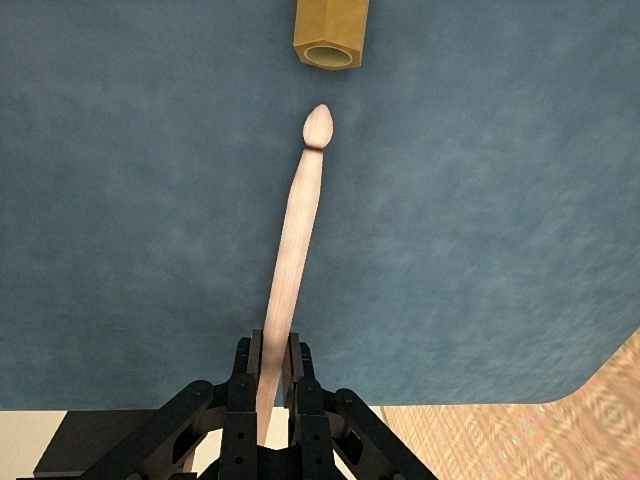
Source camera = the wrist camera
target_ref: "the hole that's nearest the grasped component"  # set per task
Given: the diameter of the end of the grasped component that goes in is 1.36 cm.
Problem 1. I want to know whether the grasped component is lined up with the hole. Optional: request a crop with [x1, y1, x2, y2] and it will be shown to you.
[230, 0, 490, 260]
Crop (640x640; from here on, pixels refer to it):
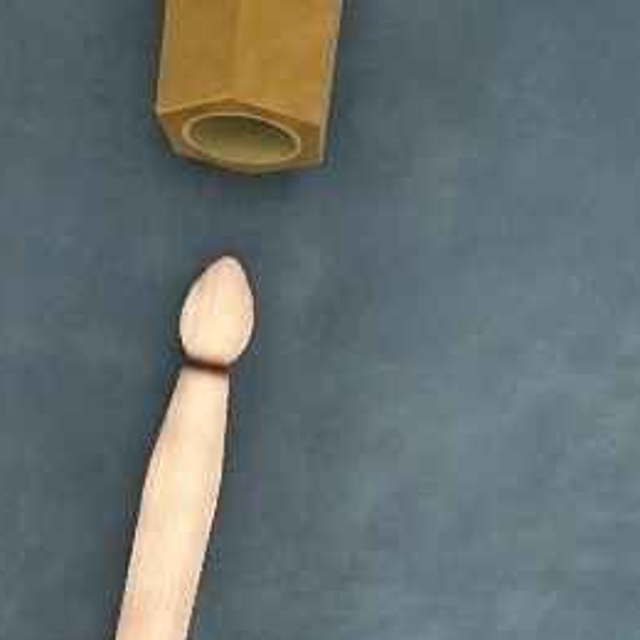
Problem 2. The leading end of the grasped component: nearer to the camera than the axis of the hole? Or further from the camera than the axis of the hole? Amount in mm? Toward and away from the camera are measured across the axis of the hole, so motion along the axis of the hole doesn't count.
Further, 8 mm
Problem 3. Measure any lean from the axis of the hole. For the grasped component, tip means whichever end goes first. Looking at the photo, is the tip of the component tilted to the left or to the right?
To the right.
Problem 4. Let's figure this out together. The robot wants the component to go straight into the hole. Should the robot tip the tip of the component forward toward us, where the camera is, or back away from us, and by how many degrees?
Back away from us, 10 degrees.
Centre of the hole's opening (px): (241, 140)
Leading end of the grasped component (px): (230, 256)
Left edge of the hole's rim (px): (187, 132)
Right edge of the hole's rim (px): (295, 147)
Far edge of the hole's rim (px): (239, 160)
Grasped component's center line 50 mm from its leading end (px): (178, 515)
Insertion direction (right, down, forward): [0.12, -0.98, -0.17]
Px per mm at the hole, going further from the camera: 2.4
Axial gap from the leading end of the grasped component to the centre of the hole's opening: 17 mm
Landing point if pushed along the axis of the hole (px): (241, 157)
